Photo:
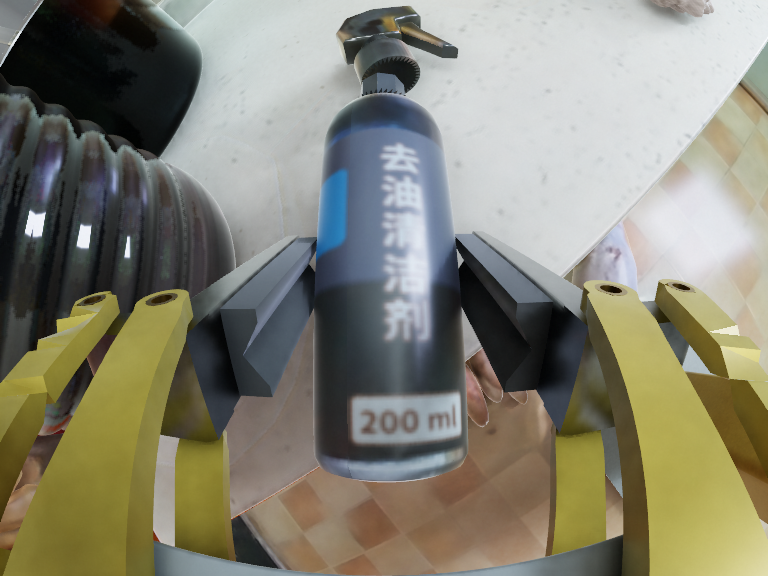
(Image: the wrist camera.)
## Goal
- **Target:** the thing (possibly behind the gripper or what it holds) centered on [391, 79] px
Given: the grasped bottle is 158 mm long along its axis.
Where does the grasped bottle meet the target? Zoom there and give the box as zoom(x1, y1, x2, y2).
zoom(280, 10, 480, 210)
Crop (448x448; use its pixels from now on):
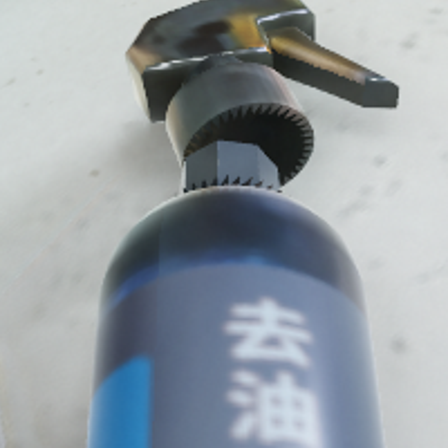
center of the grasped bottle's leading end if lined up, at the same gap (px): (256, 169)
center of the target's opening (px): (249, 154)
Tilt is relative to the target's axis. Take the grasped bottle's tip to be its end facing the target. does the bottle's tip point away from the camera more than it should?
yes
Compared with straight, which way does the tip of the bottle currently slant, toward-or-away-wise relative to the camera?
Away from the camera
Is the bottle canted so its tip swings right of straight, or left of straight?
Right
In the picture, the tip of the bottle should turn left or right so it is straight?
left
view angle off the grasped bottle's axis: 42°
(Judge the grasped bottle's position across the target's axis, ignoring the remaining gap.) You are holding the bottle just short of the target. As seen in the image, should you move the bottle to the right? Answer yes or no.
Yes
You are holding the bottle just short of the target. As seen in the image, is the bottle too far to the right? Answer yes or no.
No
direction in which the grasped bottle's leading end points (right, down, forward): [-0.02, -0.96, 0.28]
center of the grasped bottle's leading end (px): (228, 175)
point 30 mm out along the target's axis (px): (293, 252)
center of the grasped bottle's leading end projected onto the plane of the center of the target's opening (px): (222, 160)
